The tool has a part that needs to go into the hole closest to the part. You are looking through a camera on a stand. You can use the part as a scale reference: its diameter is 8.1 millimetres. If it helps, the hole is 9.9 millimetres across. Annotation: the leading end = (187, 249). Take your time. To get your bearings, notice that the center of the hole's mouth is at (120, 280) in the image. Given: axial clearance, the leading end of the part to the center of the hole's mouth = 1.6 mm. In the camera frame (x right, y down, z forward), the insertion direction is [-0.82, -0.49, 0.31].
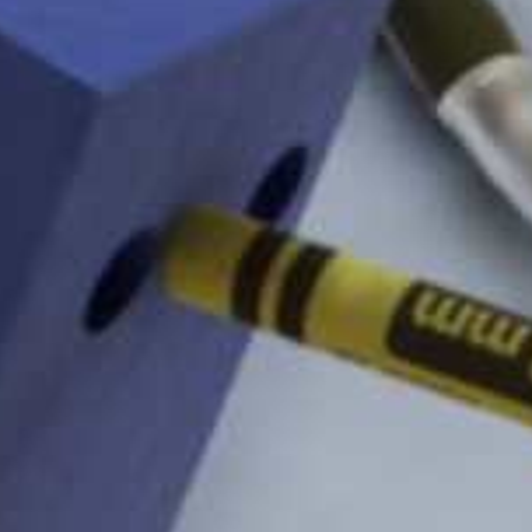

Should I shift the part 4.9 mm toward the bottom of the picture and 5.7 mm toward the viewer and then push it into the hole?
Not yet. Tilt the part's rear end 11° toward the bottom of the picture and 5° away from the viewer, pivoting on its leading end. Then make that move, and push it straight in.
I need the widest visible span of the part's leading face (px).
101 px
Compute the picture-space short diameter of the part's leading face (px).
37 px
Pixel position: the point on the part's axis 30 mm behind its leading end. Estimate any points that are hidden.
(522, 369)
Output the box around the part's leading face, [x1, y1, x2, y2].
[162, 202, 211, 297]
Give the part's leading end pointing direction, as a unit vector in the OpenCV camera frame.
[-0.88, -0.30, 0.37]
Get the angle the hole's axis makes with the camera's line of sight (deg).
72°
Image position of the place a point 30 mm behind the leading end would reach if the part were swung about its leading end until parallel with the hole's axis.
(497, 439)
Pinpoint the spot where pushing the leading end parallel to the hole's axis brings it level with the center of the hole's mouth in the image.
(171, 240)
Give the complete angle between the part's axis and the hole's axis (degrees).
12°
